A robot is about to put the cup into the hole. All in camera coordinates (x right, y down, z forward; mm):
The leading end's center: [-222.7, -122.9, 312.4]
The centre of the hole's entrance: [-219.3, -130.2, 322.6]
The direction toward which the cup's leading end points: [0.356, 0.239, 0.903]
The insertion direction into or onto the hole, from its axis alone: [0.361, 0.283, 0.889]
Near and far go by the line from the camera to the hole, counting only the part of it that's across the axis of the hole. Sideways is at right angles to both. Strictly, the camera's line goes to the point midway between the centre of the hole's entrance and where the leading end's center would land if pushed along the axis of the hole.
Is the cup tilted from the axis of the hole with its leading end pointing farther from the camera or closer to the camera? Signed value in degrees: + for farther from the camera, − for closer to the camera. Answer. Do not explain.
2
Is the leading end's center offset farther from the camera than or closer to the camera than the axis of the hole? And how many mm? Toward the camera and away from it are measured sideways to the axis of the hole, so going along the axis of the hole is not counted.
5.5 mm closer
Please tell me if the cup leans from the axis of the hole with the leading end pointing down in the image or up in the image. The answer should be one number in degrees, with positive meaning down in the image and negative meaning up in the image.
-2
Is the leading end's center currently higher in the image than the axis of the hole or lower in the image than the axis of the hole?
Lower
